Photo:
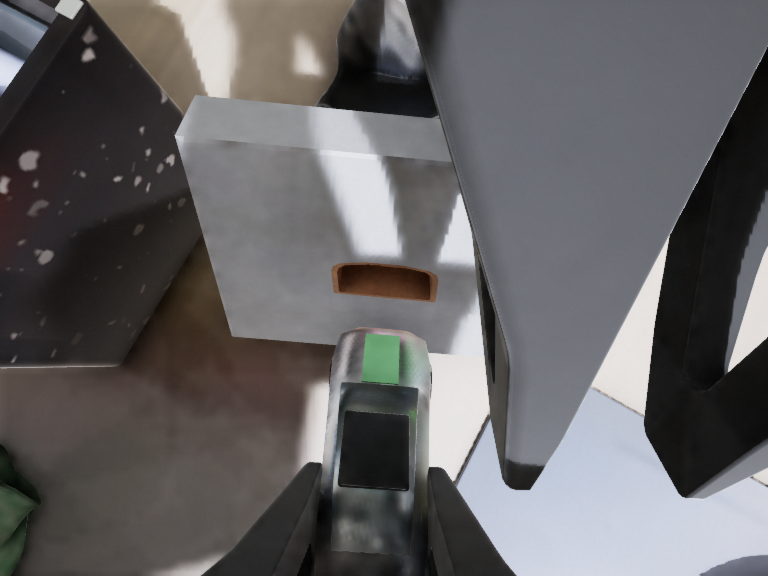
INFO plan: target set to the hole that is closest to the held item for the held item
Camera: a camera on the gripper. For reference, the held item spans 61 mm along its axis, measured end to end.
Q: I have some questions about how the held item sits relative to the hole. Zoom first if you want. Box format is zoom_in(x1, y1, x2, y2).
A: zoom_in(190, 166, 600, 576)
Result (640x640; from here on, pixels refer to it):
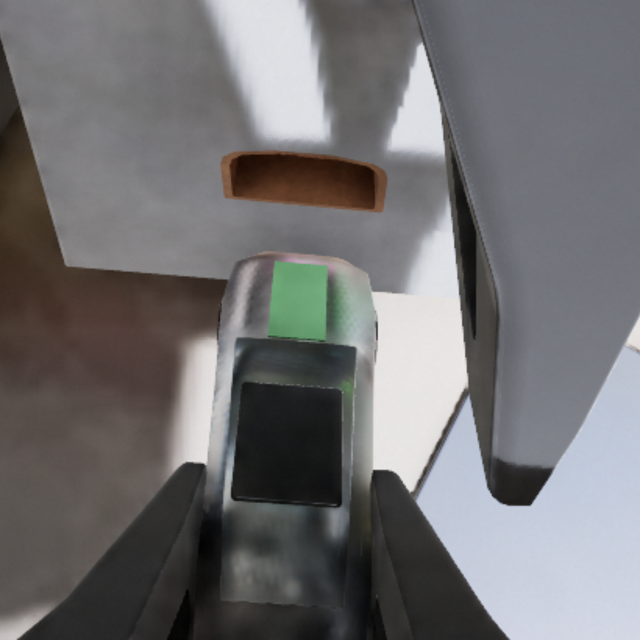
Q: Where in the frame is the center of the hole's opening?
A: [305, 180]
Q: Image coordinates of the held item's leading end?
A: [302, 260]
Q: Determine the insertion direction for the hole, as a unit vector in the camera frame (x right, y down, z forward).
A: [0.05, -0.78, 0.62]
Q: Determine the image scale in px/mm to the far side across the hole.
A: 3.7
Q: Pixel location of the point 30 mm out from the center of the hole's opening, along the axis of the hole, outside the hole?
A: [295, 339]
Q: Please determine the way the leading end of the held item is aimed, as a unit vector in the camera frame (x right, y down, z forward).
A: [0.05, -0.77, 0.64]
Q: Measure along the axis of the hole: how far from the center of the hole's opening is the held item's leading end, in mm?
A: 13.3 mm
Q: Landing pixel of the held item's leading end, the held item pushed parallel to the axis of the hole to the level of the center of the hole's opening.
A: [305, 195]
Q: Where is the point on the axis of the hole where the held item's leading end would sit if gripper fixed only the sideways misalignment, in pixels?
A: [301, 245]
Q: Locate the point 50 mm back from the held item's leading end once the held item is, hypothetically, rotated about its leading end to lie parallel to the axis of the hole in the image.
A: [282, 596]
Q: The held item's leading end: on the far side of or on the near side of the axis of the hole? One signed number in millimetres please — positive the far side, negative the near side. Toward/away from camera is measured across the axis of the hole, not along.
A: 4.2
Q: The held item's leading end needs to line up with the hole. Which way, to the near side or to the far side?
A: Near side
